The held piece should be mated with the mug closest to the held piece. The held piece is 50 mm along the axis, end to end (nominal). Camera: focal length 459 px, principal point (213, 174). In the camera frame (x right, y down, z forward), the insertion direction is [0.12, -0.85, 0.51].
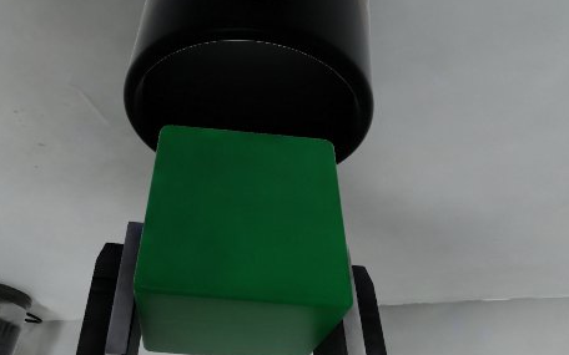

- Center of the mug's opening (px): (244, 125)
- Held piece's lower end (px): (238, 180)
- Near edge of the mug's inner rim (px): (253, 41)
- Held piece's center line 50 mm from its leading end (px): (233, 334)
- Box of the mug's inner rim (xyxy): [134, 41, 358, 181]
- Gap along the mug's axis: 0.0228 m
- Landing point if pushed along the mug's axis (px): (244, 124)
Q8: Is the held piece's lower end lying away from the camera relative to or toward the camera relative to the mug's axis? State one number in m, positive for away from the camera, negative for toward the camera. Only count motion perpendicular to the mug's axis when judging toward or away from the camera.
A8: -0.0004
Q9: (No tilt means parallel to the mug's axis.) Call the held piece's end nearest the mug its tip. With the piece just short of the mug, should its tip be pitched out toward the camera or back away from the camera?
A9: Out toward the camera
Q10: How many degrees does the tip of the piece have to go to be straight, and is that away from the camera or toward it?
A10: 6°, toward the camera
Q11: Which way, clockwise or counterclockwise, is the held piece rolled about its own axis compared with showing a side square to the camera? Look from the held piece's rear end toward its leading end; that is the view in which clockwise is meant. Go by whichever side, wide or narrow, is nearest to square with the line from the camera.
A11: Clockwise
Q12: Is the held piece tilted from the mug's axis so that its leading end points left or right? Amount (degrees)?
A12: Left, 3°
